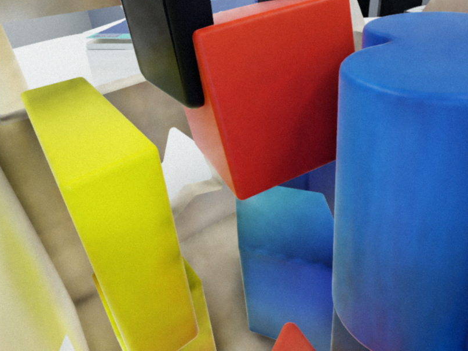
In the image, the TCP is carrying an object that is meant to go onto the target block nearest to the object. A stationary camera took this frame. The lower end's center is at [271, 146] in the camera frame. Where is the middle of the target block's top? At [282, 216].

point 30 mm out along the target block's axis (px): [279, 129]
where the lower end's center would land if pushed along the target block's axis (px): [275, 237]
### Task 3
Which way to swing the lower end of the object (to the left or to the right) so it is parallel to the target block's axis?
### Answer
left
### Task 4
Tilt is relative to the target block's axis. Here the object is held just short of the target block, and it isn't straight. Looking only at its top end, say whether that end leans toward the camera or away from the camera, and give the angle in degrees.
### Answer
Away from the camera, 3°
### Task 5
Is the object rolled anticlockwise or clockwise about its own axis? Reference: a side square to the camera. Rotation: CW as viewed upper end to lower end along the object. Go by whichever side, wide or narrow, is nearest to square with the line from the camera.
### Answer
anticlockwise
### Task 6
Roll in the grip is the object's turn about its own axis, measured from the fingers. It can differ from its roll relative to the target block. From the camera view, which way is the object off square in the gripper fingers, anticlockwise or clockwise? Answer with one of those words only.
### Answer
clockwise
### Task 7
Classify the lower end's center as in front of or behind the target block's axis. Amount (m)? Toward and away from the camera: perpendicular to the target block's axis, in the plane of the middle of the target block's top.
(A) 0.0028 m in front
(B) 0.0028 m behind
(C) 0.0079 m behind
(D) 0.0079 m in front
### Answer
D
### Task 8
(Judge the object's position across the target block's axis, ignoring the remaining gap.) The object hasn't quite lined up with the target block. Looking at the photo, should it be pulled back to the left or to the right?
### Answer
It should be pulled back to the right.
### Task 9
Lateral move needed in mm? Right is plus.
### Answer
2.1 mm
